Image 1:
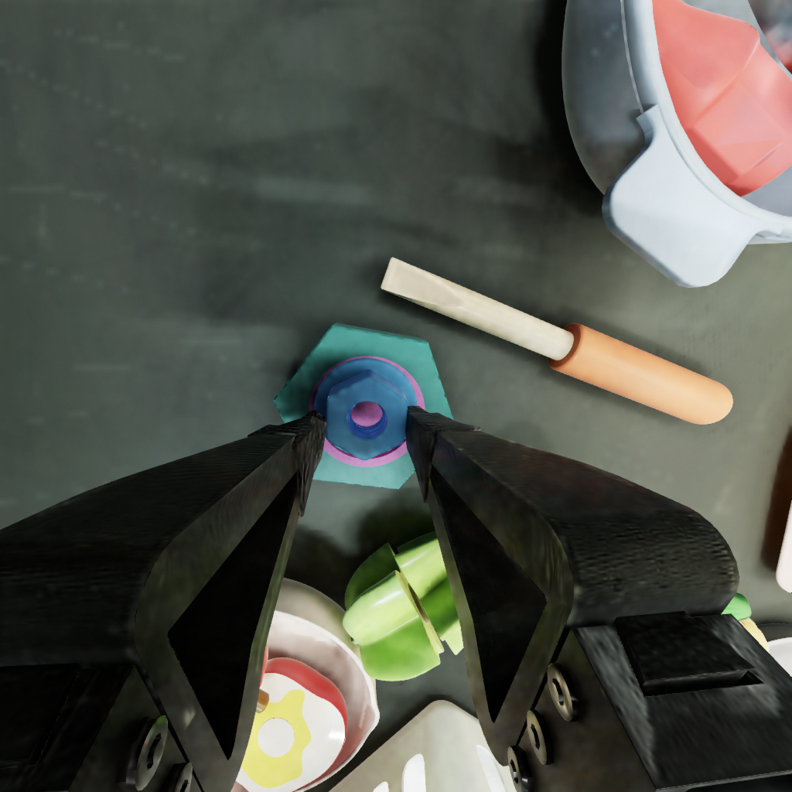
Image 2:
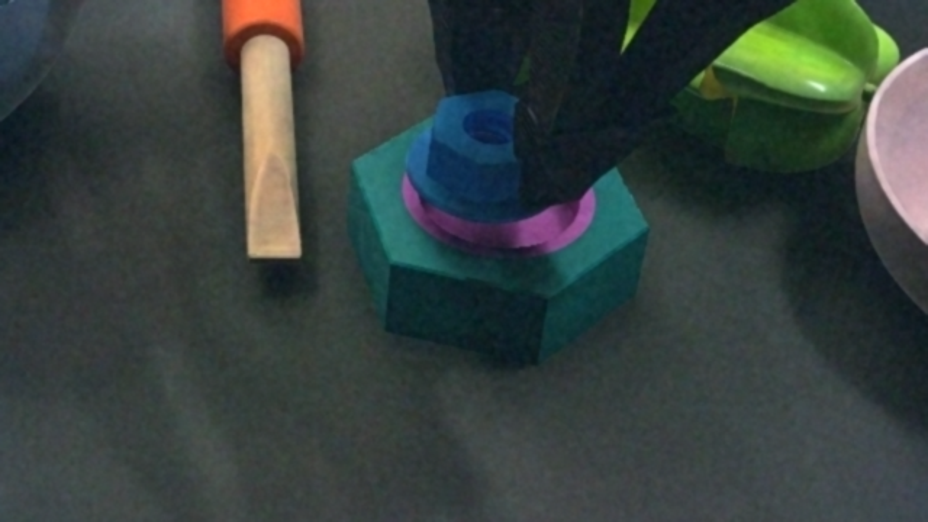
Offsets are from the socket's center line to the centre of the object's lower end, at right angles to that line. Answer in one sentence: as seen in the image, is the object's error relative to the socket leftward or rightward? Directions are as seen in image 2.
Its error is leftward.
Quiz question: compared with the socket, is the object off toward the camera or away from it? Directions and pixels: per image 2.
Toward it
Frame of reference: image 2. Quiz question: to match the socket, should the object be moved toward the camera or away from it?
Away from it
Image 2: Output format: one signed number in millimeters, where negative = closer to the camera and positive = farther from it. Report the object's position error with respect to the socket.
-2.8
